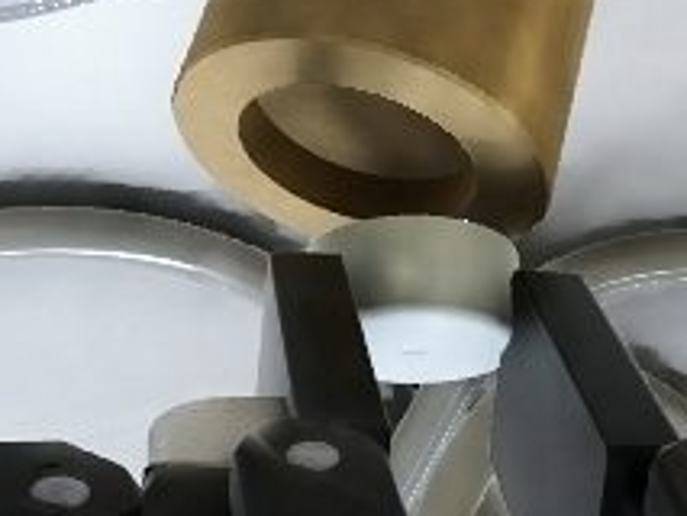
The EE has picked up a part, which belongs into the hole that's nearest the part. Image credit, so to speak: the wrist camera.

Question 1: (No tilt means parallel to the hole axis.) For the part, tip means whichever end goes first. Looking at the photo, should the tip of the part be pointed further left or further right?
It should be pointed further right.
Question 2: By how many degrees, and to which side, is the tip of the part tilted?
16° to the left
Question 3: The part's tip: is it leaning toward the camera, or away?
toward
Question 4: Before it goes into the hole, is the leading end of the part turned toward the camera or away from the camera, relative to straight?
toward
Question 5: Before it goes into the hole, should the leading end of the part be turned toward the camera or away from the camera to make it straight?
away
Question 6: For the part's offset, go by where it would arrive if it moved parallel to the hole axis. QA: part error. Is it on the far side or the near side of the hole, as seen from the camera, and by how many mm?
Far side, 3.4 mm
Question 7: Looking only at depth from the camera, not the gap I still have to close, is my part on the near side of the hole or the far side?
It's on the far side.
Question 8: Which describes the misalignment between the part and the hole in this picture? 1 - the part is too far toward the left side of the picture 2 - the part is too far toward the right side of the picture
2
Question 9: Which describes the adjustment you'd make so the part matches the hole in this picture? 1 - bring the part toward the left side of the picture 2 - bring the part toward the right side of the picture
1
